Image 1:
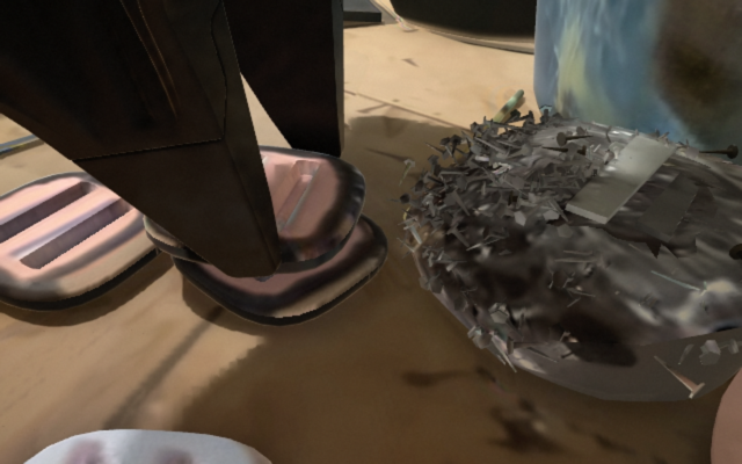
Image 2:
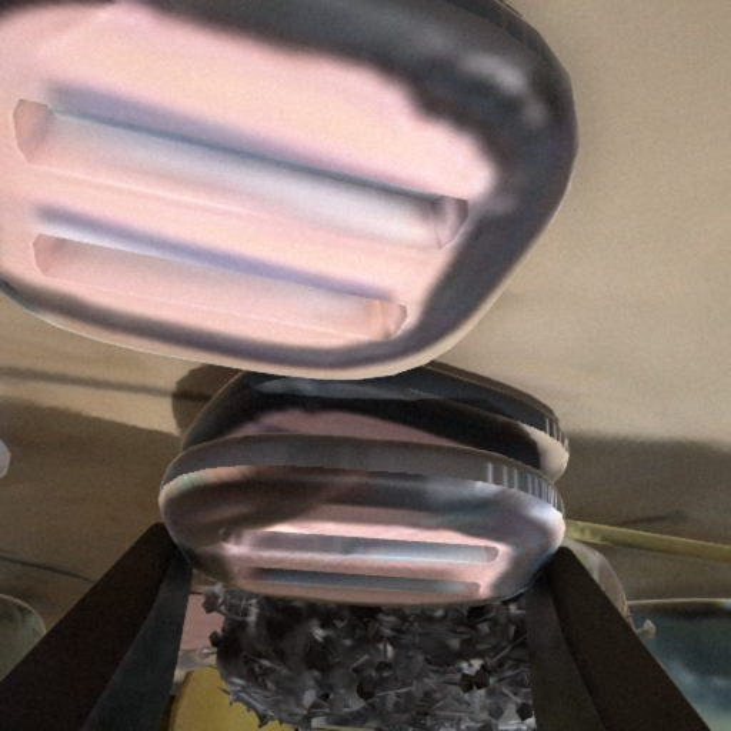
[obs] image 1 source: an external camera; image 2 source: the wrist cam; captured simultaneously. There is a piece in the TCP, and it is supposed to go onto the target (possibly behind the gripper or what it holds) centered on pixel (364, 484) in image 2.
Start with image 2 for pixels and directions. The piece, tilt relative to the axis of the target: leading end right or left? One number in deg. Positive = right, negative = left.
1

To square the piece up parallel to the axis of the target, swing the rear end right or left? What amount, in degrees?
Right, 1 degree

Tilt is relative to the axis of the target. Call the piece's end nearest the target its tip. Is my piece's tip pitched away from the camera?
Yes.

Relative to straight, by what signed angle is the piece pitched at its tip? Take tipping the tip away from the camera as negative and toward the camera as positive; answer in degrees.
-2°

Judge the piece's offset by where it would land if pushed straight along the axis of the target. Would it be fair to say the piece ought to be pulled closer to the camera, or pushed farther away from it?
pushed
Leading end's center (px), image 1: [262, 213]
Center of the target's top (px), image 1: [281, 233]
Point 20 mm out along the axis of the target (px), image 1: [278, 159]
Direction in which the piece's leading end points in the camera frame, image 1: [-0.04, 0.81, 0.59]
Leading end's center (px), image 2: [362, 509]
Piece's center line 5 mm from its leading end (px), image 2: [359, 549]
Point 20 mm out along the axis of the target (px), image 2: [354, 645]
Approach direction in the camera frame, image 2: [0.06, -0.88, 0.48]
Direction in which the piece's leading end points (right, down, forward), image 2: [0.07, -0.86, 0.50]
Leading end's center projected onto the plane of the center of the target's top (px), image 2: [364, 471]
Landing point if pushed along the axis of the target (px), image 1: [263, 230]
